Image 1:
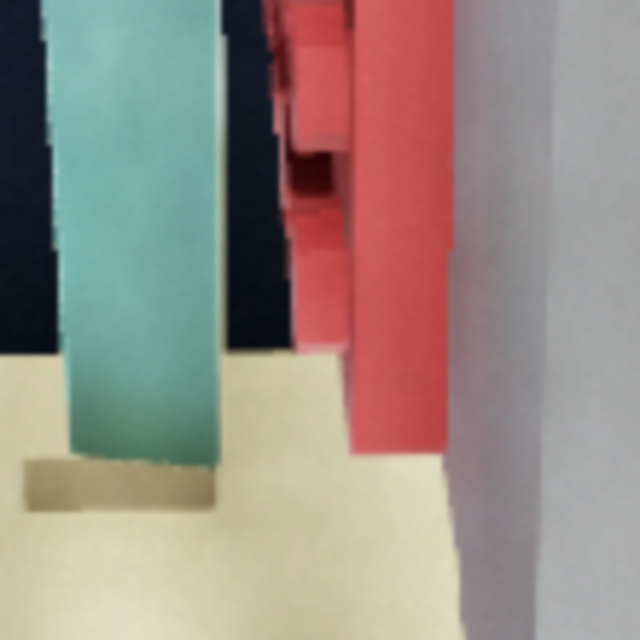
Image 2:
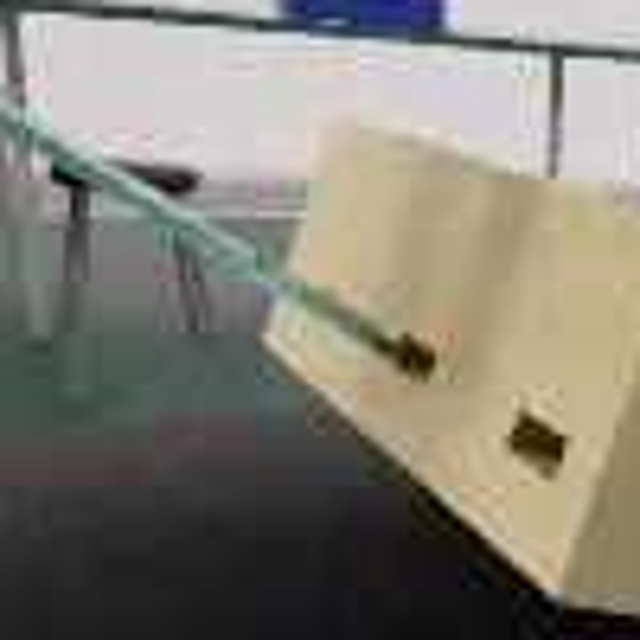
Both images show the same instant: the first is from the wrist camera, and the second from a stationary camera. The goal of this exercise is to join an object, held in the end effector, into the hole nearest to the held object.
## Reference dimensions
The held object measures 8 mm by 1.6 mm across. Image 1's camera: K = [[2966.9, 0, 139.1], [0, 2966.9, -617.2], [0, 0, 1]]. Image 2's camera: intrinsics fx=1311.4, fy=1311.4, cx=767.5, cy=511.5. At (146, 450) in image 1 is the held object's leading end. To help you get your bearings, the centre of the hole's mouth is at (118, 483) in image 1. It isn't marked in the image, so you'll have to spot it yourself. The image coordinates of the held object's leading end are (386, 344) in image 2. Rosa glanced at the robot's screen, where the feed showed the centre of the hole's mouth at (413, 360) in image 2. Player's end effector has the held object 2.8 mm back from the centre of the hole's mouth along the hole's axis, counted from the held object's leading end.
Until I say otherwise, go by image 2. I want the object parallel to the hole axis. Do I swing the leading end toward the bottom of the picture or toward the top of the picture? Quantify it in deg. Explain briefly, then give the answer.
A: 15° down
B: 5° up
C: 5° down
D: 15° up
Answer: Leading end at (386, 344)
30 mm back along its center line: (113, 181)
If it were straight, that would be at (79, 257)
The difference has a component of 82.6 px toward the top of the picture
At about 10.92 px/mm, that's 82.6 / 10.92 = 7.6 mm
Its rear end leans asin(7.6 / 30) = 15° that way, so its leading end points toward the bottom of the picture
=> D
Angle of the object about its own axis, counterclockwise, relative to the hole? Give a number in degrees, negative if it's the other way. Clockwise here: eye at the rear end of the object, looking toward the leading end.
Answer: -6
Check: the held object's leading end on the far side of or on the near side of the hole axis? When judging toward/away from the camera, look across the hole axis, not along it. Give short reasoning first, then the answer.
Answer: Image 2: leading end at (386, 344), hole at (413, 360)
Image 1: leading end at (146, 450), hole at (118, 483)
Let g be the gap along the axis, d the offset away from image 2's camera, and s the offset downward in image 2
s ≈ -0.9 mm
In image 2 it looks 3.1 mm out along the axis: 0.92 g + 0.38 d = 3.1
In image 1 it looks 1.5 mm across the axis (right is positive): 1.0 d - 0.08 s = 1.5
Solving: g = 2.8 mm, d = 1.4 mm
=> far side
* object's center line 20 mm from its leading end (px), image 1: (138, 208)
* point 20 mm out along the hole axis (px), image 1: (106, 172)
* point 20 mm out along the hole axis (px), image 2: (223, 307)
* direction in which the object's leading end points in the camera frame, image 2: [0.65, 0.42, 0.63]
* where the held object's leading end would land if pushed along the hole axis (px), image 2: (410, 351)
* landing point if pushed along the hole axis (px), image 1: (147, 492)
